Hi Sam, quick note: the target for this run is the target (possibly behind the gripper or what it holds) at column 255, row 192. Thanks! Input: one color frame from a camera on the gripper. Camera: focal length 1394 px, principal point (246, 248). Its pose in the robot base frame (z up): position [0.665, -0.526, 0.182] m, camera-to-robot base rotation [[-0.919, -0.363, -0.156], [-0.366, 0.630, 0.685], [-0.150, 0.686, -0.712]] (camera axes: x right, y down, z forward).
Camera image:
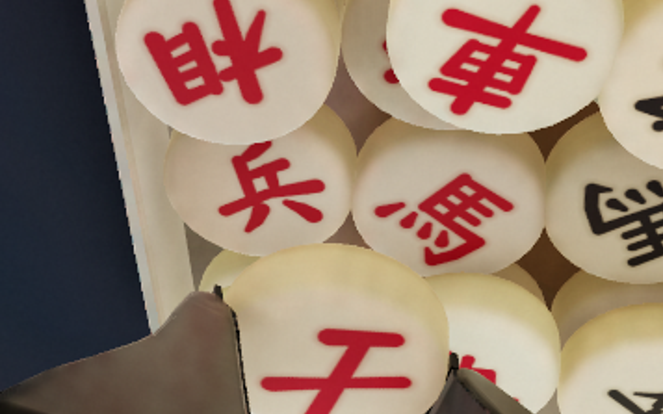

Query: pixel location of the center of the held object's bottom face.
(335, 315)
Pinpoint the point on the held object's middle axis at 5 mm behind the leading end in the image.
(331, 348)
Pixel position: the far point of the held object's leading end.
(319, 384)
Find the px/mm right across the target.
7.3
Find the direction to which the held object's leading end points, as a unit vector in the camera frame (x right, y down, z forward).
[0.13, -0.71, 0.69]
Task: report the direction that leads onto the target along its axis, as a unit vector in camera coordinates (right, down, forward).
[0.15, -0.69, 0.71]
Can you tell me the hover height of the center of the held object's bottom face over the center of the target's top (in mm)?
28
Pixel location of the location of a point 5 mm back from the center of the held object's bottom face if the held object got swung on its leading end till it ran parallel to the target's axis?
(330, 347)
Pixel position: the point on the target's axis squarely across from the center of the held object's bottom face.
(222, 345)
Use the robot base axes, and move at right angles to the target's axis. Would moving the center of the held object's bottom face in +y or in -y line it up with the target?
+y
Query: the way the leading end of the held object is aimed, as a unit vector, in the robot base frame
[0.03, -0.02, -1.00]
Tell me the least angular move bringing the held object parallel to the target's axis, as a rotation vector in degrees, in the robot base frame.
[1, 2, 0]
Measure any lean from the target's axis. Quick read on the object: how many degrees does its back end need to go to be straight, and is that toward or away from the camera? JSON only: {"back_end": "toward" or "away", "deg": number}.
{"back_end": "toward", "deg": 1.5}
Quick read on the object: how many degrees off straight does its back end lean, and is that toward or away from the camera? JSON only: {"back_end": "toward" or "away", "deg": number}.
{"back_end": "away", "deg": 1.5}
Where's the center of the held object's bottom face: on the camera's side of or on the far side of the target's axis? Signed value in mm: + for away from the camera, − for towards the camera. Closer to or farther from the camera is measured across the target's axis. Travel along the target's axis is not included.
-9
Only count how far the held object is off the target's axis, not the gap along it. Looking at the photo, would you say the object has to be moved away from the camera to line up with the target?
Yes
